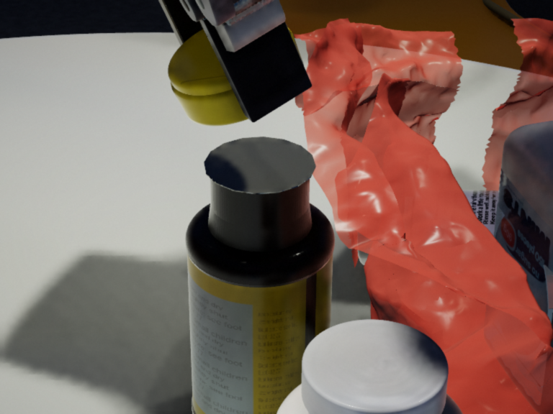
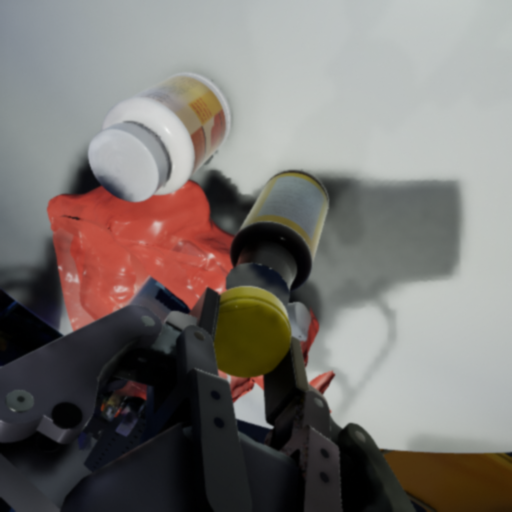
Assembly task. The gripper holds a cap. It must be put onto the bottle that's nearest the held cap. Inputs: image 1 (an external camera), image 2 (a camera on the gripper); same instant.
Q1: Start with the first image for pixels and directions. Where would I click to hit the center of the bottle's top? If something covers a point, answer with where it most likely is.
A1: [259, 163]
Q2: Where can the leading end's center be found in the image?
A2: [243, 86]
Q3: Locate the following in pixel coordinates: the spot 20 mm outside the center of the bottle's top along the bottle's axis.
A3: [259, 109]
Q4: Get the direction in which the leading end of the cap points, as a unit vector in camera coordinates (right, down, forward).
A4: [0.35, 0.76, 0.55]
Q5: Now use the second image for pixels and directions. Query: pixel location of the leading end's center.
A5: [246, 324]
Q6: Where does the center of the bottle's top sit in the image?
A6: [257, 290]
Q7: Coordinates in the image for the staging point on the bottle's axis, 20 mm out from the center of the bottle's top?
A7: [246, 316]
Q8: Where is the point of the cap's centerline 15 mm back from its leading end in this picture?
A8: [245, 342]
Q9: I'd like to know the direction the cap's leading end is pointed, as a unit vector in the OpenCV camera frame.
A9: [0.00, -0.37, 0.93]
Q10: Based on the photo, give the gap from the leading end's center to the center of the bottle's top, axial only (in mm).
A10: 29 mm
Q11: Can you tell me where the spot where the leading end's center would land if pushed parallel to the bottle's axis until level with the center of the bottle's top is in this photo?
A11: [262, 285]
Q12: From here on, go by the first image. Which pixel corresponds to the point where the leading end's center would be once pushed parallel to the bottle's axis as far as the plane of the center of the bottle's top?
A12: [244, 166]
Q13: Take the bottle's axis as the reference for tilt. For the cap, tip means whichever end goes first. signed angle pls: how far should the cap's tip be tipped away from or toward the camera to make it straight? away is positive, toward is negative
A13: -3°
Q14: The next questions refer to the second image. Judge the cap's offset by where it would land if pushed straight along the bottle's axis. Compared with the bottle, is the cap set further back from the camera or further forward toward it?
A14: Further forward
